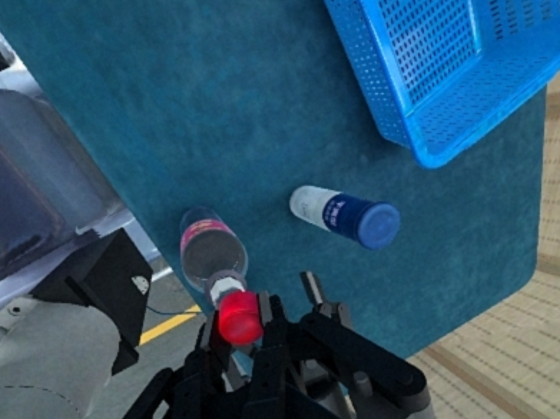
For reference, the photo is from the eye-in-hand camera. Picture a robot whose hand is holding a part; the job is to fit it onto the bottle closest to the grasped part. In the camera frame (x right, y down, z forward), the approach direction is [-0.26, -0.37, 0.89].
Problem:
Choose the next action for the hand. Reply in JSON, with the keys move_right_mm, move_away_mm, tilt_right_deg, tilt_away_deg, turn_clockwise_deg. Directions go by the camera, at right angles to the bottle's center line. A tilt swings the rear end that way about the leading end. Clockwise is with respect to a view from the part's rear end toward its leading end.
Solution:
{"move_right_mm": -5.0, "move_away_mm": -4.2, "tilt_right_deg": 13, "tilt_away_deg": -5, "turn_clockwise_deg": 0}
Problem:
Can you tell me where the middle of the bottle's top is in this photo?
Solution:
[231, 302]
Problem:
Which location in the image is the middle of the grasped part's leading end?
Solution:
[241, 308]
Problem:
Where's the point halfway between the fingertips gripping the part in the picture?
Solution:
[243, 317]
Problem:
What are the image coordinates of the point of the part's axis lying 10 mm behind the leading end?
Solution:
[242, 318]
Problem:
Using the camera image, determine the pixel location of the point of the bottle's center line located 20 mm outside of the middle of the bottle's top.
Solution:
[237, 318]
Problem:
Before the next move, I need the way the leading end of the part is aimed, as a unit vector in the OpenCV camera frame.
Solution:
[-0.07, -0.51, 0.86]
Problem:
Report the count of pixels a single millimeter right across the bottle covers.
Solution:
1.5
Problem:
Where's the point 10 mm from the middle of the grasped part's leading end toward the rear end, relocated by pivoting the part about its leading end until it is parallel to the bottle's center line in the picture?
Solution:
[245, 316]
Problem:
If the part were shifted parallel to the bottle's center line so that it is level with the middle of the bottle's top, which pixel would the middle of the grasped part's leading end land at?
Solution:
[239, 304]
